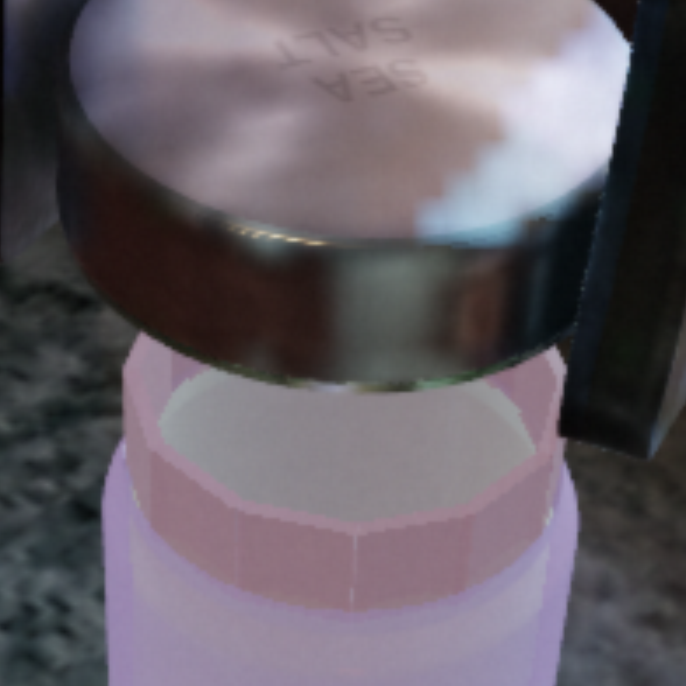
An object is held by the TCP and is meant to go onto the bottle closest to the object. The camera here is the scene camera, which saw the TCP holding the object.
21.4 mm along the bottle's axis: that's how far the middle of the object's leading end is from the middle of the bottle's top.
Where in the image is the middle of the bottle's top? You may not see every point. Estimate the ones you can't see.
(351, 374)

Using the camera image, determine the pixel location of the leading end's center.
(347, 209)

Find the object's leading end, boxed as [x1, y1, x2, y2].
[60, 48, 627, 397]

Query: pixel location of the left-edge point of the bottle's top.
(126, 360)

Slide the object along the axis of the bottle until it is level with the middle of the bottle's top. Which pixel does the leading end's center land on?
(336, 408)

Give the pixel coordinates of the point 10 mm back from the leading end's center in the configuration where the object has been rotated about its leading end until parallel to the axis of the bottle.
(353, 105)

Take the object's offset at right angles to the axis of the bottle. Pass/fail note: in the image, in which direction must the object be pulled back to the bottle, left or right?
Right

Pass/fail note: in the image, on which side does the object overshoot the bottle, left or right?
Left

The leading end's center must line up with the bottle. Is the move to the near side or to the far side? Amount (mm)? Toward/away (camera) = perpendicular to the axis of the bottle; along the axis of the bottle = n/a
far side, 4.5 mm

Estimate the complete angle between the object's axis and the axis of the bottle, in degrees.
0 deg

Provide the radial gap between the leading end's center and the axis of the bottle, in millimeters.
4.6 mm
